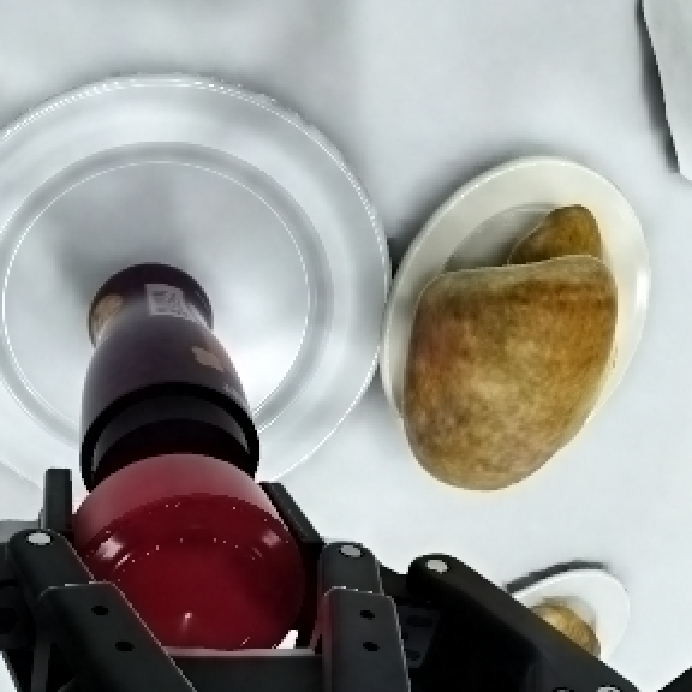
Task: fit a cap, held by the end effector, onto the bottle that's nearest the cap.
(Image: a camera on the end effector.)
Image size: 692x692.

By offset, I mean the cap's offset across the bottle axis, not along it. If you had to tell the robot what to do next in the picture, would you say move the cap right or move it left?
I'd say move it right.
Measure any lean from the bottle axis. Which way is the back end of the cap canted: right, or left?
It's canted right.
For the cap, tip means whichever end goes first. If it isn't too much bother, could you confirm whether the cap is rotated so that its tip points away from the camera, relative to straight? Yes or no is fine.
Yes
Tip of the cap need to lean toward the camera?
Yes
